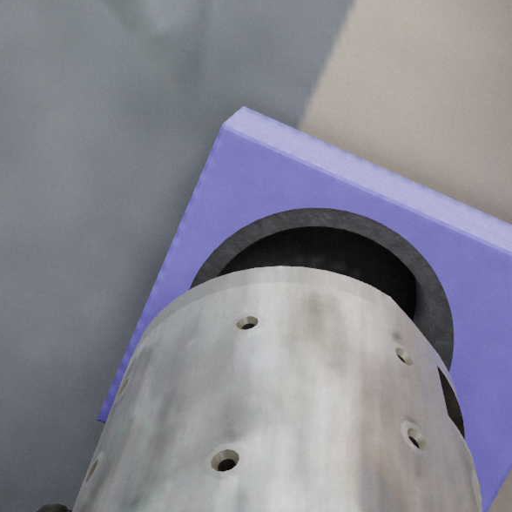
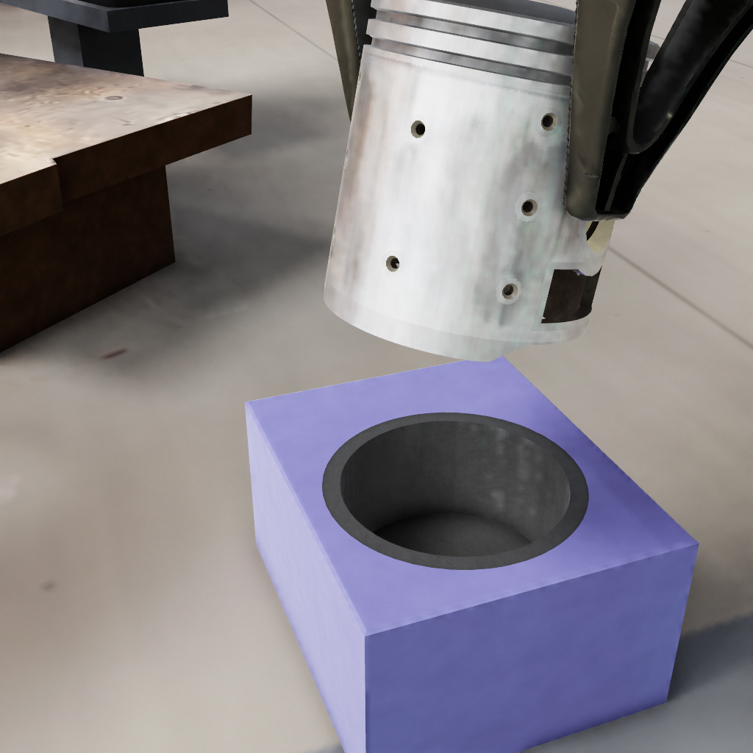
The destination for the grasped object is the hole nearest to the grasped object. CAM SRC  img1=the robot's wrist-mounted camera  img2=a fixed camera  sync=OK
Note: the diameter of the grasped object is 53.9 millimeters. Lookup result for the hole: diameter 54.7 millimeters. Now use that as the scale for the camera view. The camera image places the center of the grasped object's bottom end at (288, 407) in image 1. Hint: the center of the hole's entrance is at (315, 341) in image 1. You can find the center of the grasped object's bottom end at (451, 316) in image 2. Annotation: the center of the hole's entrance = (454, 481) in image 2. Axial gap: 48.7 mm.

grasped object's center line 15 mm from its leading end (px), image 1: (283, 479)
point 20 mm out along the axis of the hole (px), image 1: (315, 380)
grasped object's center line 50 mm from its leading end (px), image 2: (505, 66)
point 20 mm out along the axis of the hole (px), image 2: (457, 410)
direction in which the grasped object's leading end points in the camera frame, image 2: [-0.17, 0.92, 0.34]
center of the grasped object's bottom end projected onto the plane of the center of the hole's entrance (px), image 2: (444, 506)
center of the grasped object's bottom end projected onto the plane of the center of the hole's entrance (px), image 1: (295, 304)
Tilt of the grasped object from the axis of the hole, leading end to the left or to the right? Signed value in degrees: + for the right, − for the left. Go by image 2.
-9
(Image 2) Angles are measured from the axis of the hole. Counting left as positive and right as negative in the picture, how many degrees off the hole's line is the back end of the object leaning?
-9°
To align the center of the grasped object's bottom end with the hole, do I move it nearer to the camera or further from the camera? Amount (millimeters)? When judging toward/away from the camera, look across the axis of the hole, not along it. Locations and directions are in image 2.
further, 10 mm
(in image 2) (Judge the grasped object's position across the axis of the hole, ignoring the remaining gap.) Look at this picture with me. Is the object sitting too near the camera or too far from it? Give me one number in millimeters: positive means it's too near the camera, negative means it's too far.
+10 mm
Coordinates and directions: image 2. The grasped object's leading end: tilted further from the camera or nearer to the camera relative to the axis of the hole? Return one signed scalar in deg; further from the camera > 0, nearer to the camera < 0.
-10
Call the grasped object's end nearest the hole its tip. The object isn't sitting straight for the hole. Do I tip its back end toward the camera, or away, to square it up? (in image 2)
Toward
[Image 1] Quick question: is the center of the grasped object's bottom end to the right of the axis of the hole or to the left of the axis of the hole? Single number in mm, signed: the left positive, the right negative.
5
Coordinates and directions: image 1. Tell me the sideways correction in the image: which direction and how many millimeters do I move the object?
Right, 5 mm
